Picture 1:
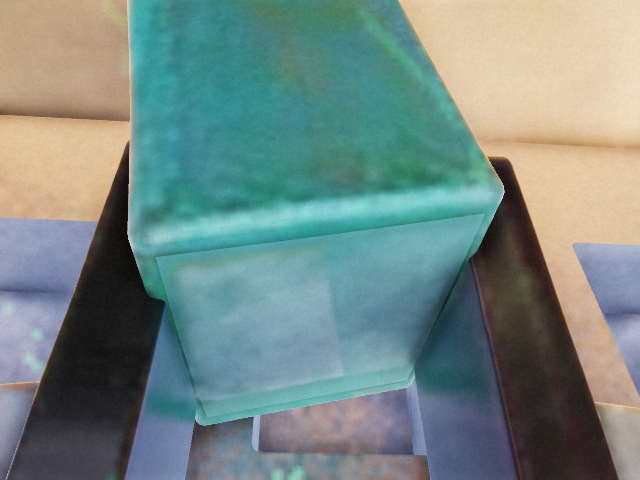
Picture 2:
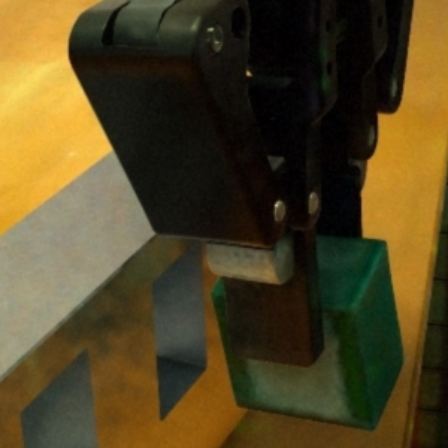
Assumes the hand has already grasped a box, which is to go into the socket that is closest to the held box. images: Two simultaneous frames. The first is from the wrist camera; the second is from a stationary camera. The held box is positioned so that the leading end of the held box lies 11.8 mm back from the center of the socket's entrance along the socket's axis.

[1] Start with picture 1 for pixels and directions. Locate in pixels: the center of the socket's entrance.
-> (347, 325)
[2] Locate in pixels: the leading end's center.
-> (280, 276)
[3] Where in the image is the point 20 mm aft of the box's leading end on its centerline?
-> (280, 181)
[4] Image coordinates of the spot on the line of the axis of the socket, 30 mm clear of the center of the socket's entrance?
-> (373, 190)
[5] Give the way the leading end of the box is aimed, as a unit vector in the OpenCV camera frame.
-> [-0.06, 0.62, 0.79]
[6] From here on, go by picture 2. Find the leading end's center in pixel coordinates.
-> (239, 318)
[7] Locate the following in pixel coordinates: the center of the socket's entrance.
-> (181, 328)
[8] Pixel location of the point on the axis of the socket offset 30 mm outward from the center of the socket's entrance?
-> (288, 352)
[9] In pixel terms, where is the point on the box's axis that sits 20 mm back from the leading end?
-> (311, 327)
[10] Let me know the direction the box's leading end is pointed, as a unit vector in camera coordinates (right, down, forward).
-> [-0.86, -0.10, 0.51]
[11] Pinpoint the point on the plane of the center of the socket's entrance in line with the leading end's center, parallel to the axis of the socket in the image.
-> (199, 309)
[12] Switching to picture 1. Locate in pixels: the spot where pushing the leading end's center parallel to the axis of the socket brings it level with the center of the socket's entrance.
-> (279, 321)
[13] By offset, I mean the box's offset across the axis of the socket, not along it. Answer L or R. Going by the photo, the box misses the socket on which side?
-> L
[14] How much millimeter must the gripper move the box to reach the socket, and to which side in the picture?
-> 11.2 mm to the right
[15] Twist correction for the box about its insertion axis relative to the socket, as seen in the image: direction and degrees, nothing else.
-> clockwise 12°
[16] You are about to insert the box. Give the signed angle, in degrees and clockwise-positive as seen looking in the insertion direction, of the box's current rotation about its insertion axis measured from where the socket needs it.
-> -12°
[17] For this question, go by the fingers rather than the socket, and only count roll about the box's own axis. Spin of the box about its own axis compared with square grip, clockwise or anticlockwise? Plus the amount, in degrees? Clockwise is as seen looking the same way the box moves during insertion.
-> 12° anticlockwise
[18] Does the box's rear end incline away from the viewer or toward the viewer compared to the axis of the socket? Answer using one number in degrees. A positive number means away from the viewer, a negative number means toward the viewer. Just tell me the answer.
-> -4
